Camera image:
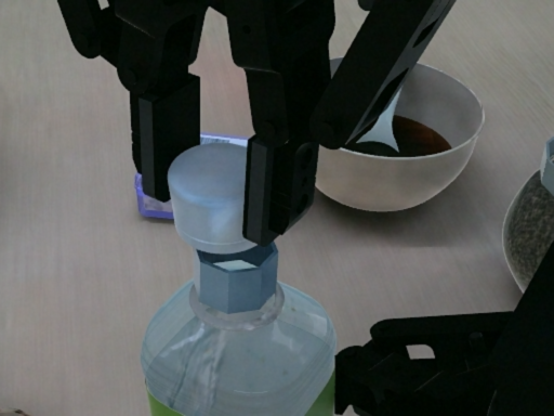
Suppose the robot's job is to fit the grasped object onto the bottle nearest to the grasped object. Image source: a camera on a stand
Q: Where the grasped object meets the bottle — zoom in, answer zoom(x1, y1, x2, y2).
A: zoom(110, 140, 300, 330)
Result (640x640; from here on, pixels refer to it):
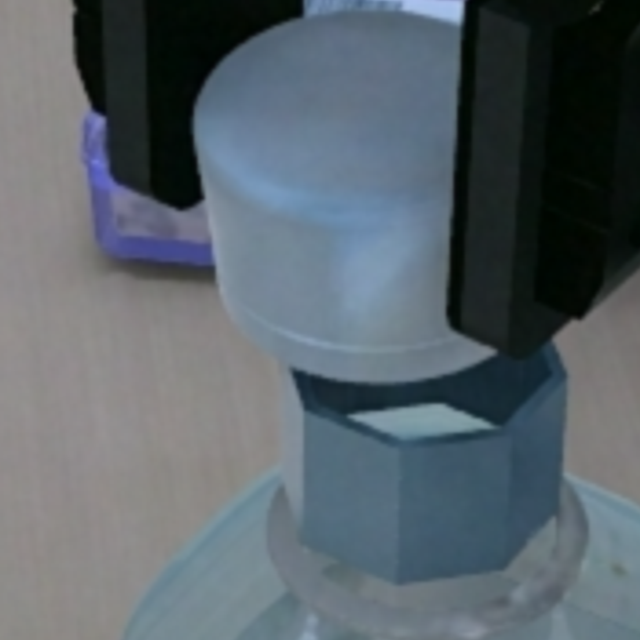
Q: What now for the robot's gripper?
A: Swing the grasped object's back end 3 degrees to the right and 4 degrees away from the viewer, pivoting on its leading end. Move the grasped object 4.0 mm to the right and 5.5 mm toward the viewer. Then guide it straight on.
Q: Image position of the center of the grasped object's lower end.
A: (386, 271)
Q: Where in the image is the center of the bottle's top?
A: (425, 358)
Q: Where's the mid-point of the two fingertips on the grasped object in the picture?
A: (372, 175)
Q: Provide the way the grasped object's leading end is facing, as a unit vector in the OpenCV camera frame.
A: [0.00, 0.76, 0.65]
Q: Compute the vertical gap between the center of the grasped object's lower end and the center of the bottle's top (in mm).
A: 6.1
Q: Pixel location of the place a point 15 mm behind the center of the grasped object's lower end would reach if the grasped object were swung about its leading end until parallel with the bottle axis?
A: (389, 143)
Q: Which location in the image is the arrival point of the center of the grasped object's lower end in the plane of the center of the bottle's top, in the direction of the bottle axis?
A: (384, 322)
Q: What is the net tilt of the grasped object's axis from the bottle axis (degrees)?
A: 5
